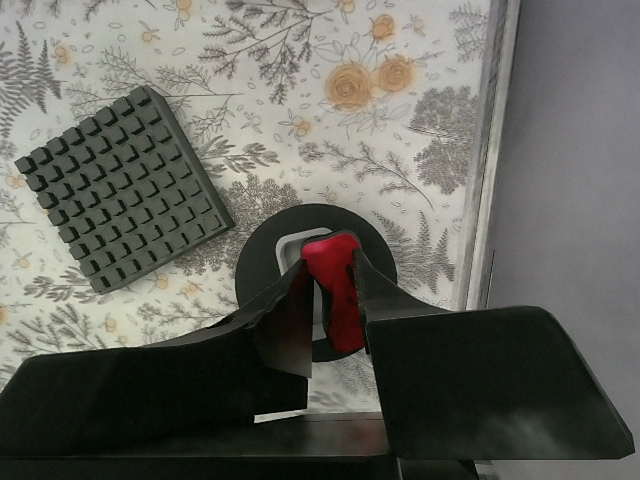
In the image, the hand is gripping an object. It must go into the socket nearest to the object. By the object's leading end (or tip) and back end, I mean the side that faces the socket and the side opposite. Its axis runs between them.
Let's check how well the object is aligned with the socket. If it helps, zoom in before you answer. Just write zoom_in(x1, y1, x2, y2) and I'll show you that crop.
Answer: zoom_in(260, 200, 470, 410)
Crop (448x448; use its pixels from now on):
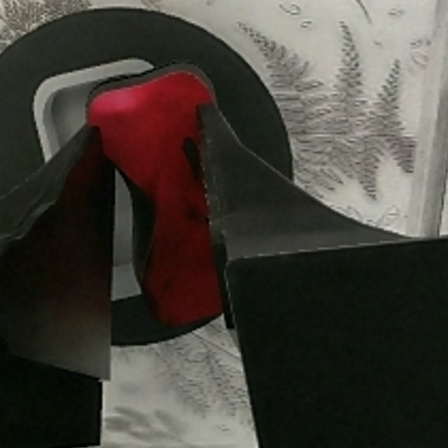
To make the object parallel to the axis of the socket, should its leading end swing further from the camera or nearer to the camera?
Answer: further
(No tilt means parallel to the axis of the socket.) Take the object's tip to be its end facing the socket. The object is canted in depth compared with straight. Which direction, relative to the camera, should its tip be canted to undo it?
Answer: Away from the camera
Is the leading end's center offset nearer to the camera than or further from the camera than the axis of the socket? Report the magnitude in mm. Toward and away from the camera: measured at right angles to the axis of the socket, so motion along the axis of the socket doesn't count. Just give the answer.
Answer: nearer, 5.7 mm
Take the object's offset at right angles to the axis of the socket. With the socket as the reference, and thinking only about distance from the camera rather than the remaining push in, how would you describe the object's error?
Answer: Closer to the camera than the target
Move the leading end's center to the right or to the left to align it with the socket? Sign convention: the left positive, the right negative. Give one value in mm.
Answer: +18.5
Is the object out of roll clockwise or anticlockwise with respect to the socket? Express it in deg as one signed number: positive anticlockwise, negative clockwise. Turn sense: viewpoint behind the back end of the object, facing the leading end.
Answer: +3
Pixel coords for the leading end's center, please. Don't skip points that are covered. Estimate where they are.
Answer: (171, 177)
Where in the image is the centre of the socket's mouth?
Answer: (118, 183)
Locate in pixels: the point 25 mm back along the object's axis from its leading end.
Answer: (176, 210)
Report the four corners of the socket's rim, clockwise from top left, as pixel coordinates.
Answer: (35, 94), (153, 67), (199, 269), (85, 293)
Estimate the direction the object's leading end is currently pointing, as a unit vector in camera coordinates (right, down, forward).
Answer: [0.03, -0.19, 0.98]
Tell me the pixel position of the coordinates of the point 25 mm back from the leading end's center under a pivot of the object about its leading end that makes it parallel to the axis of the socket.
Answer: (177, 202)
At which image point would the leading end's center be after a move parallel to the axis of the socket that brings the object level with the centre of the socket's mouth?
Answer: (168, 165)
